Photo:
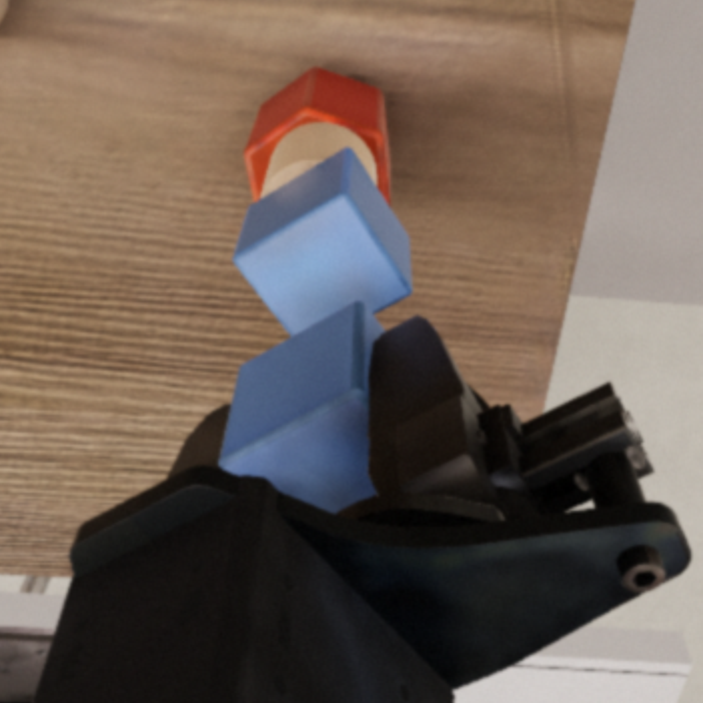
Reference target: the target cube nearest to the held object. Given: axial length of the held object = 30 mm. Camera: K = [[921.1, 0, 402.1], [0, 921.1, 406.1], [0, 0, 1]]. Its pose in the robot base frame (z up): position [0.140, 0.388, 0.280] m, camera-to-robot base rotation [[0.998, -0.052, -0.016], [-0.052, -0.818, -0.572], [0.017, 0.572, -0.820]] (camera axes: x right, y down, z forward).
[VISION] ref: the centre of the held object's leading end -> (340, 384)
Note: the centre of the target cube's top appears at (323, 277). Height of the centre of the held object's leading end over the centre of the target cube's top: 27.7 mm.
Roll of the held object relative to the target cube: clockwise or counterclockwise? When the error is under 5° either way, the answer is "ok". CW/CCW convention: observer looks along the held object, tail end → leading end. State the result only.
ok
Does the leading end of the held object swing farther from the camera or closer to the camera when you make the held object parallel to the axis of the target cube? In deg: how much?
1° farther
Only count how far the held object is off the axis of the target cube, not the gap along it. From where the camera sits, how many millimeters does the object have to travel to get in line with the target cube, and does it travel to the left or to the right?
5.5 mm, to the left
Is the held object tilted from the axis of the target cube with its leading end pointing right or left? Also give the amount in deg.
0°
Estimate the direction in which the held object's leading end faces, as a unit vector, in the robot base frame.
[0.00, 0.02, -1.00]
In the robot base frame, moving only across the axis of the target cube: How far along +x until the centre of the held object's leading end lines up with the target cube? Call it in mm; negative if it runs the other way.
-3.8
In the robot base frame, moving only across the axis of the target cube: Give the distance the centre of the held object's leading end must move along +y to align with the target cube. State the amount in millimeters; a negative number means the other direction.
+9.7
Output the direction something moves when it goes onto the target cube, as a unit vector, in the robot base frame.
[0.00, 0.00, -1.00]
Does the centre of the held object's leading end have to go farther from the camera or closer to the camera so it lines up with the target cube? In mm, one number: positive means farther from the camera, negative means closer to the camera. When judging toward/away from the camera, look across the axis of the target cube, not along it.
-8.9
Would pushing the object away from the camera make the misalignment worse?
Yes
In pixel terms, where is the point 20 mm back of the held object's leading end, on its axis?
(336, 447)
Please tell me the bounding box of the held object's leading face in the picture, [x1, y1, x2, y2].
[236, 295, 440, 462]
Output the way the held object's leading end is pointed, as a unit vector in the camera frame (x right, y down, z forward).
[-0.02, -0.59, 0.81]
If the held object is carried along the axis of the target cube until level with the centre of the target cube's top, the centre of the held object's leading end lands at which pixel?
(344, 315)
